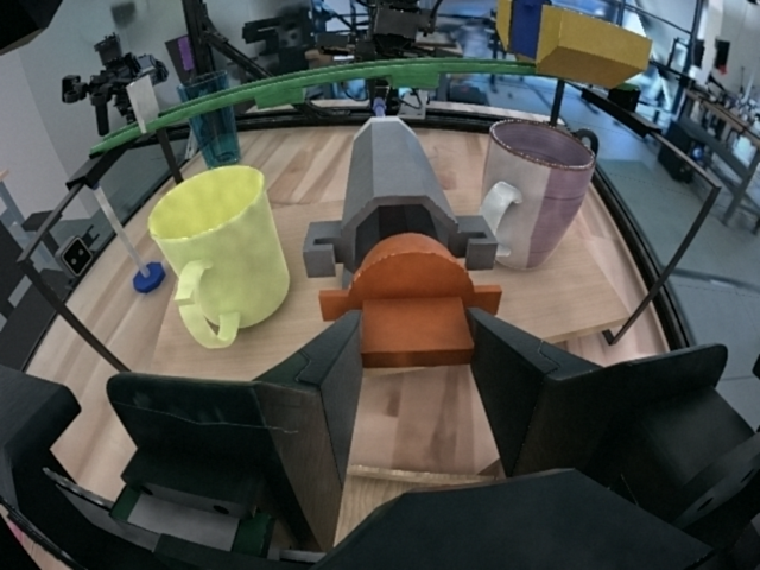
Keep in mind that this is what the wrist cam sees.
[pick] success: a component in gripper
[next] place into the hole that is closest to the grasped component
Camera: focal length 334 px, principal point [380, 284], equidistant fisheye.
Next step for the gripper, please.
Swing the component's tail end 3.4° away from the camera, pivoting on its leading end. Shift the component 1.6 mm left and 5.7 mm towards the camera. Then slide it straight in.
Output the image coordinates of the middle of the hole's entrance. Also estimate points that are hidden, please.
[400, 247]
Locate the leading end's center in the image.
[407, 271]
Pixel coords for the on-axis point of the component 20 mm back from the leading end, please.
[411, 303]
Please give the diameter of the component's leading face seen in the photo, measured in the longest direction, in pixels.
90
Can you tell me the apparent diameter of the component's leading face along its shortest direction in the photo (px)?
74
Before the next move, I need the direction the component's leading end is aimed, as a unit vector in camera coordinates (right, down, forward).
[0.00, -0.60, 0.80]
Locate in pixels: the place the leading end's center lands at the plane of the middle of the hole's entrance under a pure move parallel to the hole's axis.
[405, 258]
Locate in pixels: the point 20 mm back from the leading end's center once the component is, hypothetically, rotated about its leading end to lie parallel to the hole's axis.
[412, 306]
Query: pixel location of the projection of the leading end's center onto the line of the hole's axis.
[402, 261]
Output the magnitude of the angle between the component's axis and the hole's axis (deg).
3.6
